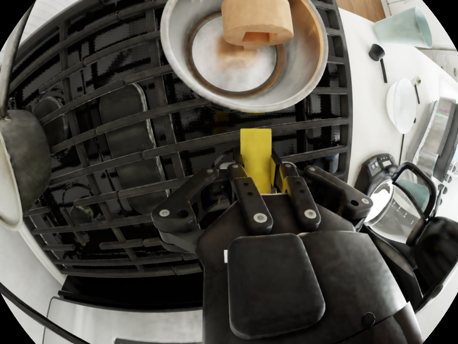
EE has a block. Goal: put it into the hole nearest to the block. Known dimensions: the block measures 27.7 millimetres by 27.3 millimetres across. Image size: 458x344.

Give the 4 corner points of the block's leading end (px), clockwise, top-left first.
(240, 128), (271, 128), (267, 132), (240, 132)

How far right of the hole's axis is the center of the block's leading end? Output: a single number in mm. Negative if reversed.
-8.8

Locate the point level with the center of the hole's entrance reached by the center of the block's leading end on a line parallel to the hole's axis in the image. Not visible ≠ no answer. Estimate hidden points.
(248, 33)

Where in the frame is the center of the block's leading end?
(254, 130)

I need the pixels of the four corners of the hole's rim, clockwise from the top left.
(245, 31), (278, 33), (269, 42), (241, 41)

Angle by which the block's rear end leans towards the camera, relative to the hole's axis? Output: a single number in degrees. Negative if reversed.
17

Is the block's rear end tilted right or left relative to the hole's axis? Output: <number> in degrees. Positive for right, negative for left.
-1

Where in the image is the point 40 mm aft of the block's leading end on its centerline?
(254, 172)

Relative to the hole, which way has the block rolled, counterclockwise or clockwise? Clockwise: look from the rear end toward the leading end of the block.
Counterclockwise

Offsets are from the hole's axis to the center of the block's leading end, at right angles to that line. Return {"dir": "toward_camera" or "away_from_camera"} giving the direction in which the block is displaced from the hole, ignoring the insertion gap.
{"dir": "toward_camera"}

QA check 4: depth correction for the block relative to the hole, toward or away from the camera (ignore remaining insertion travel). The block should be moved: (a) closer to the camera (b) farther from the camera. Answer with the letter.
b

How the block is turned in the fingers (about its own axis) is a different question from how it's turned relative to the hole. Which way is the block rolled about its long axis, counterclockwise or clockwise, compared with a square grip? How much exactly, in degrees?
Counterclockwise, 6 deg

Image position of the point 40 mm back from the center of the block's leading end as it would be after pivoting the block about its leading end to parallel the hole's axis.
(255, 169)

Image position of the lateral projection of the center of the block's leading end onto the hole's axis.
(263, 127)
